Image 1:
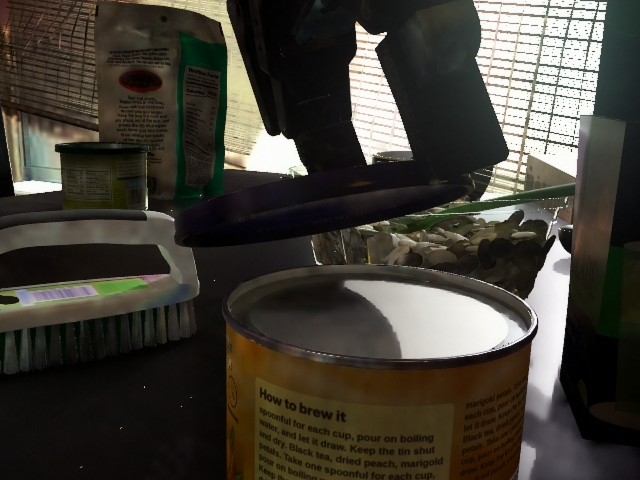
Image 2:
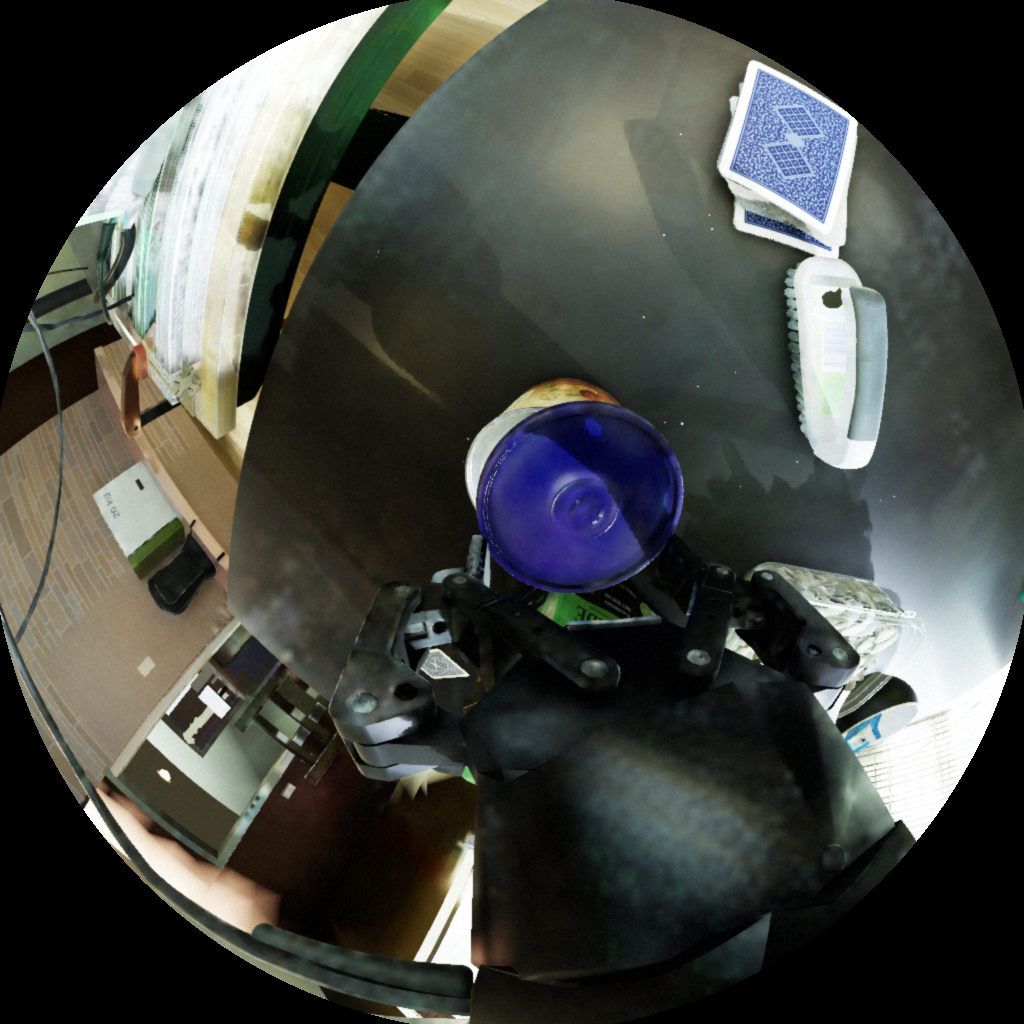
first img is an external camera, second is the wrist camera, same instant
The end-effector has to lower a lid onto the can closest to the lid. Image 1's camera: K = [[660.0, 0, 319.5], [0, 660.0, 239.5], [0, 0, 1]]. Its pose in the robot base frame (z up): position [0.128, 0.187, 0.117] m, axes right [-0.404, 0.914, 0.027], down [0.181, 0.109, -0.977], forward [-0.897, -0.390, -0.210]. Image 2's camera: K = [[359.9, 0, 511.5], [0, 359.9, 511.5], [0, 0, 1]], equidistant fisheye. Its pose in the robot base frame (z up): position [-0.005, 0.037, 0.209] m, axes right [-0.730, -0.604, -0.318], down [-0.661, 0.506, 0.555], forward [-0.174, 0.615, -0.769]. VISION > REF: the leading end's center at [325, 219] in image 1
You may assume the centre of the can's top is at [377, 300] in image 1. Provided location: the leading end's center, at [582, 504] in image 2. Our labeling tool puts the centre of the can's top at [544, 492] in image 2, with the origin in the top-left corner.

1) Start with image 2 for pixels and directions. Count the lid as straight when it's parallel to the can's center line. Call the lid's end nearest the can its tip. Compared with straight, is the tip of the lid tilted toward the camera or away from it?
The tip is tilted 12° away from the camera.

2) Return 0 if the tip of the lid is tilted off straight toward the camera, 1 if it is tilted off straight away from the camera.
1

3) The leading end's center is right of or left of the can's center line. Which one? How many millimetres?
18.2 mm right

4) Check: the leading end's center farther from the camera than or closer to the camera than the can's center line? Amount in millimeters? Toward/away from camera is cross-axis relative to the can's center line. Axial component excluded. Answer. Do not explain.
14.4 mm closer

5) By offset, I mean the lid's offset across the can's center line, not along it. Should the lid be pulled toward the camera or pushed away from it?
pushed

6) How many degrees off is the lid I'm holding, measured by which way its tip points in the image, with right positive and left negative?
-17°
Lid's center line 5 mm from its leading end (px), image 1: [322, 203]
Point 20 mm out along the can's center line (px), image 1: [380, 231]
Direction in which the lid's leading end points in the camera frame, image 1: [0.18, 0.98, -0.08]
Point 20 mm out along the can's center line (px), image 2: [533, 514]
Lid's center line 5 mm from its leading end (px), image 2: [584, 510]
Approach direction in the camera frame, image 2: [0.32, -0.55, 0.77]
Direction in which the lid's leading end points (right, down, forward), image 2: [-0.01, -0.48, 0.88]
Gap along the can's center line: 19.4 mm
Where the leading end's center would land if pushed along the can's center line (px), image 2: [588, 482]
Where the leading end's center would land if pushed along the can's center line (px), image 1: [323, 282]

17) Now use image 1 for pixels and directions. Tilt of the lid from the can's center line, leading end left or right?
Right

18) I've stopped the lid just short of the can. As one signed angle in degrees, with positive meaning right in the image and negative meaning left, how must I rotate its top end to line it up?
13°
